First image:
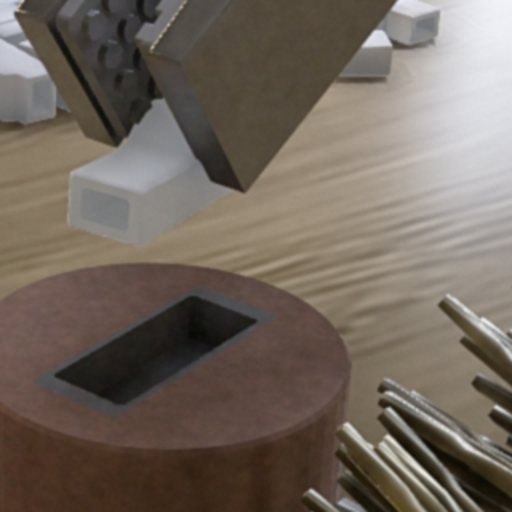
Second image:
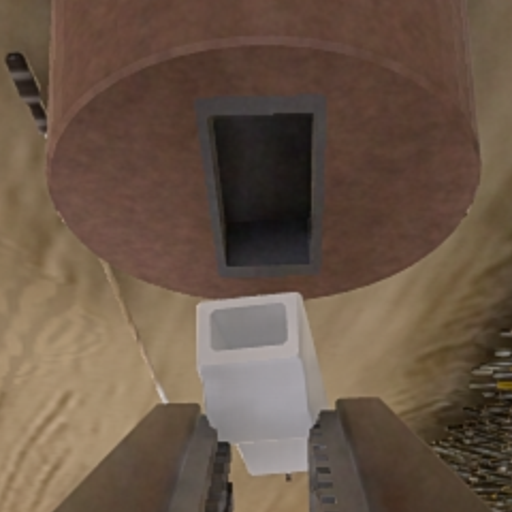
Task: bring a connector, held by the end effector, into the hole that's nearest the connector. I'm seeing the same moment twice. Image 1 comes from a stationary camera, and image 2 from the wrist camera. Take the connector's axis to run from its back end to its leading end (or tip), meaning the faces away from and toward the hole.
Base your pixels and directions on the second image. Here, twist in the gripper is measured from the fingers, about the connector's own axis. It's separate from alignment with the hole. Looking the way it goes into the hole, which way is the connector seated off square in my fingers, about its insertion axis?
Counterclockwise
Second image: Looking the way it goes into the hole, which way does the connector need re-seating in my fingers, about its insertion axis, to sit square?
Clockwise
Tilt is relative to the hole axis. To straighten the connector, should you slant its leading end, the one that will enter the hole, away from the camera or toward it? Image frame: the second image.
toward
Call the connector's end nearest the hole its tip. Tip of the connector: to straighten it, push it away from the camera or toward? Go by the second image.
Toward
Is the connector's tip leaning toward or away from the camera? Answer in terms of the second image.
It's leaning away from the camera.
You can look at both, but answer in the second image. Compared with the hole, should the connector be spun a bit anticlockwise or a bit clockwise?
clockwise
